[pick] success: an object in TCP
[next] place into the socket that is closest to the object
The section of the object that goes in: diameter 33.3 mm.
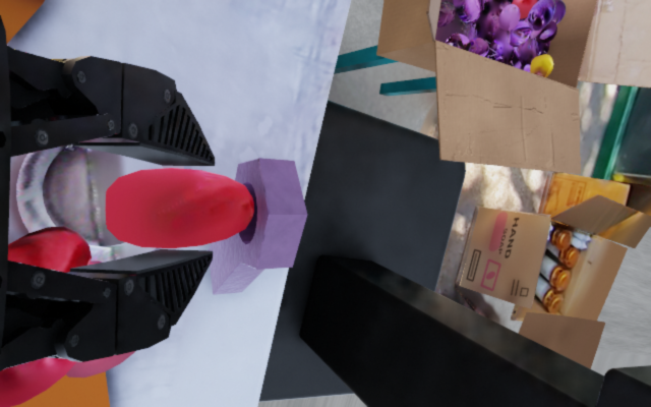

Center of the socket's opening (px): (246, 212)
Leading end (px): (252, 207)
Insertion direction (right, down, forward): [0.87, 0.02, 0.50]
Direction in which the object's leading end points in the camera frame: [0.91, 0.00, 0.41]
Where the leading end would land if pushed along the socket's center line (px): (255, 207)
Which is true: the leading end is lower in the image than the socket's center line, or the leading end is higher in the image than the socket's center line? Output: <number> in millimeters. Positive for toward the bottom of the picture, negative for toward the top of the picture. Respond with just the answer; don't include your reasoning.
-3.0
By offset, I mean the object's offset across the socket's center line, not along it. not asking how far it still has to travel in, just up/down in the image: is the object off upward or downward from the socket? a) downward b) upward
b
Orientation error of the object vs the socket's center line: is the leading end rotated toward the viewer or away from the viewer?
Toward
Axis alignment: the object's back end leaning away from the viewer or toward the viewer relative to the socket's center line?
Away
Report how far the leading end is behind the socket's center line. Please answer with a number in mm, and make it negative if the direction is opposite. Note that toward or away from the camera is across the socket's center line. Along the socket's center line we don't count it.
-14.6
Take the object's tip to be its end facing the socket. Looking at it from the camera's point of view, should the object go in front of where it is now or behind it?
behind
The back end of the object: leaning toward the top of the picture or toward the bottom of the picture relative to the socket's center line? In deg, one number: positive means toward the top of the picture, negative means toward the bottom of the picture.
-1
